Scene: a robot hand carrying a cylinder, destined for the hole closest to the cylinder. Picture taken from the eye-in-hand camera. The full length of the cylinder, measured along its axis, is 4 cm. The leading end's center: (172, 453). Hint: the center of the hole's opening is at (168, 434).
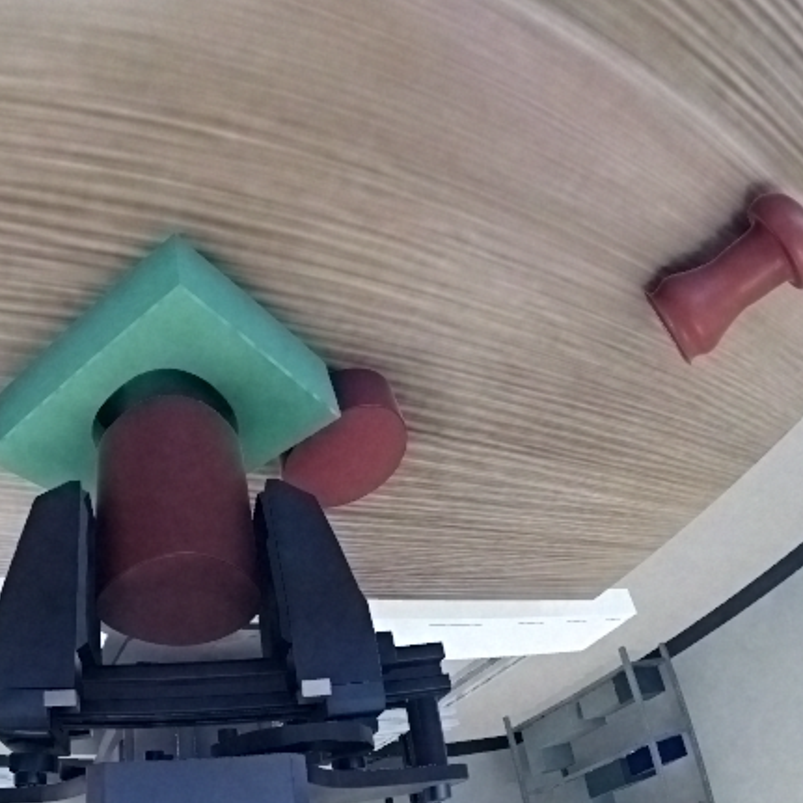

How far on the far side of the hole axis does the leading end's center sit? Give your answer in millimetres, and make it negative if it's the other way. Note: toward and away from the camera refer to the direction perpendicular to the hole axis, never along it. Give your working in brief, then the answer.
Leading end at (172, 453), hole at (168, 434)
Gap along the axis ≈ 6.1 mm
Pushed straight in, it lands at (170, 434)
Its miss has a component of 0.6 px further from the camera
Scale that way ≈ 2.73 px/mm
Offset = 0.6 / 2.73 = 0.2 mm
Answer: 0.2

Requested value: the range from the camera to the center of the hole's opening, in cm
15.9 cm

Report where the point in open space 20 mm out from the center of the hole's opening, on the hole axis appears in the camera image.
(173, 501)
